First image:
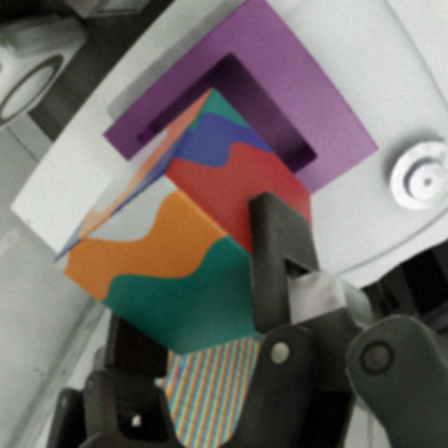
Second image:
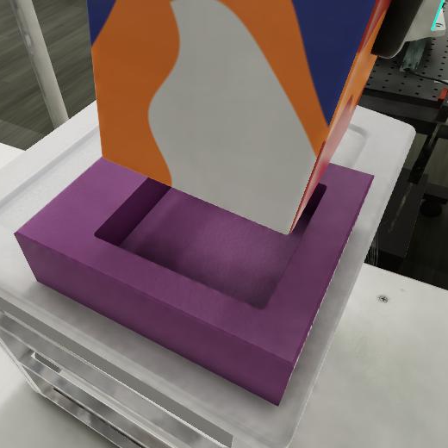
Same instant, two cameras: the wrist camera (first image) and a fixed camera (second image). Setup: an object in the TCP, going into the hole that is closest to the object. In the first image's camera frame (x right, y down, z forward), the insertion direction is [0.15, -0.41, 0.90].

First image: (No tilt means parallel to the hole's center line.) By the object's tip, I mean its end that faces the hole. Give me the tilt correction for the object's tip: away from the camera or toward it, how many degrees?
Away from the camera, 5°
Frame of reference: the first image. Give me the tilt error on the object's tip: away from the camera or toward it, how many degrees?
Toward the camera, 5°
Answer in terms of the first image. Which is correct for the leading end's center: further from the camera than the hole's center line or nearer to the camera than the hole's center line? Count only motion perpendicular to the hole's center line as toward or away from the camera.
further
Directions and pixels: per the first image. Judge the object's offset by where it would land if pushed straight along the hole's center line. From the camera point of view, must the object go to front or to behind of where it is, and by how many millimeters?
To front, 4.2 mm
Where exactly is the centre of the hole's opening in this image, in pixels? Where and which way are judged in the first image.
[224, 146]
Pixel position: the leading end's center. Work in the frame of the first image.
[211, 181]
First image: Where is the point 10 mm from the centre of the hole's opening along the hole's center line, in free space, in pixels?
[221, 155]
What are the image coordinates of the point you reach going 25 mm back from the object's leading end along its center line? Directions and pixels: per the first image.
[197, 221]
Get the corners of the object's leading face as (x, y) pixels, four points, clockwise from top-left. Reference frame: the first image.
[118, 169], [213, 85], [311, 193], [209, 252]
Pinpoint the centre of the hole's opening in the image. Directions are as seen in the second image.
[215, 209]
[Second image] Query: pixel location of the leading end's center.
[232, 144]
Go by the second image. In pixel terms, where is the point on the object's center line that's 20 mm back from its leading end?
[243, 81]
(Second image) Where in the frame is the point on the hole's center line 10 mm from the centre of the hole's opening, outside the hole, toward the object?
[216, 187]
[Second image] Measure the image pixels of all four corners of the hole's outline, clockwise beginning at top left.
[183, 141], [328, 185], [263, 310], [91, 235]
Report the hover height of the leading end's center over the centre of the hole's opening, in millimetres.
27.4
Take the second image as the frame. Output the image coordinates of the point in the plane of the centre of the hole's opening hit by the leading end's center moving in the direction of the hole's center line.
[227, 210]
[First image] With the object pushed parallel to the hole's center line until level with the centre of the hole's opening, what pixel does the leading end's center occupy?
[220, 153]
